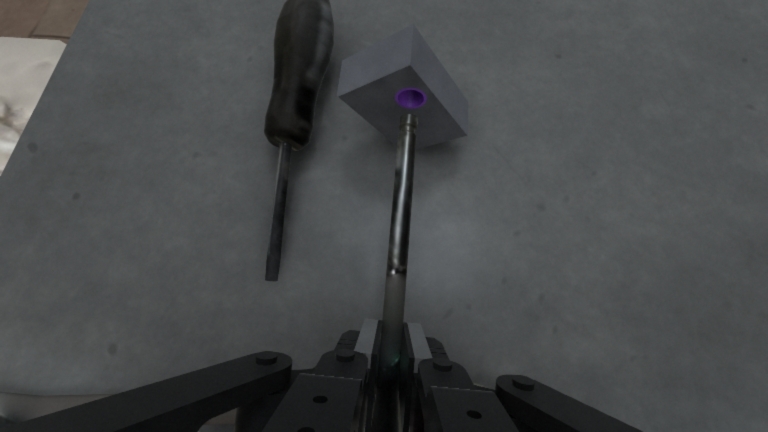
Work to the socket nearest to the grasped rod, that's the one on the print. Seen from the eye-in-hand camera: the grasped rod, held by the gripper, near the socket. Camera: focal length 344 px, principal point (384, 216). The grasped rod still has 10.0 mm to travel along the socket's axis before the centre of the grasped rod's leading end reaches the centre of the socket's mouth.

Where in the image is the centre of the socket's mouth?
(410, 98)
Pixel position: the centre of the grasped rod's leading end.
(408, 118)
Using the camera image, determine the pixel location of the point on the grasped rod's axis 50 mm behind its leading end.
(400, 228)
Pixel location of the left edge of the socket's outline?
(397, 97)
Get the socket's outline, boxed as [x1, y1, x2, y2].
[397, 89, 423, 106]
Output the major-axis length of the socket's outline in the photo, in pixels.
26 px
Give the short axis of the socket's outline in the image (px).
17 px
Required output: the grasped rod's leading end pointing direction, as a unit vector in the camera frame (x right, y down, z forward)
[0.09, -0.96, 0.26]
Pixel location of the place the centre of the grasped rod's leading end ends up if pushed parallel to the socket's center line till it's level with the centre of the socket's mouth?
(410, 99)
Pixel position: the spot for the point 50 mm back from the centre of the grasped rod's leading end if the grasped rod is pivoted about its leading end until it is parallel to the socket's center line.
(400, 226)
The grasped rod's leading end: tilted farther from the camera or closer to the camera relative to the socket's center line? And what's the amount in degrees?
Closer, 4°
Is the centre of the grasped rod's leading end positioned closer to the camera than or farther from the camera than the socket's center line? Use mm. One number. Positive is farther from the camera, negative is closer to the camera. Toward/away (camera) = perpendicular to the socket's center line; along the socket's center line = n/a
0.5
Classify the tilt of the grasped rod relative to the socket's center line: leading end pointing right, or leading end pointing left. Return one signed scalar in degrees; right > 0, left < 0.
0
